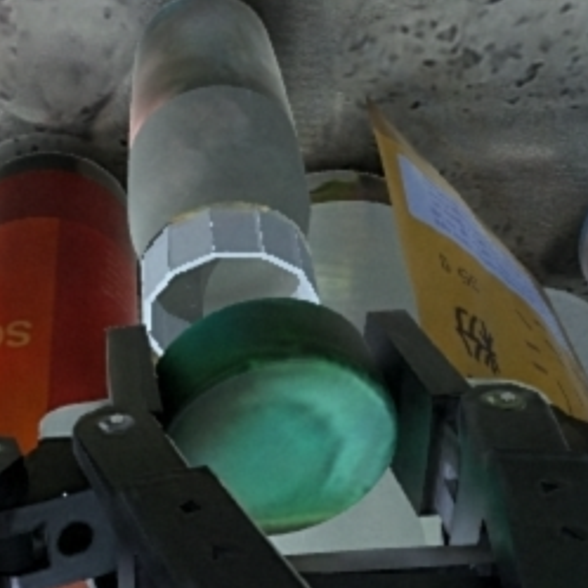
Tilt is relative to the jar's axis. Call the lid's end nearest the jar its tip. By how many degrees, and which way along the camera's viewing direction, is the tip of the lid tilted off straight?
10.5° away from the camera
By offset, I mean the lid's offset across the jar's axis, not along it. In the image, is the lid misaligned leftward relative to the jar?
No
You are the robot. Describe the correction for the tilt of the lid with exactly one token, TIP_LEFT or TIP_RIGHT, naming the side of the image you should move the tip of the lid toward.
TIP_RIGHT
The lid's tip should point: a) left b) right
b
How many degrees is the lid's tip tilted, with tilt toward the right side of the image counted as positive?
-4.9°
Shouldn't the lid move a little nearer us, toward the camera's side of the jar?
No
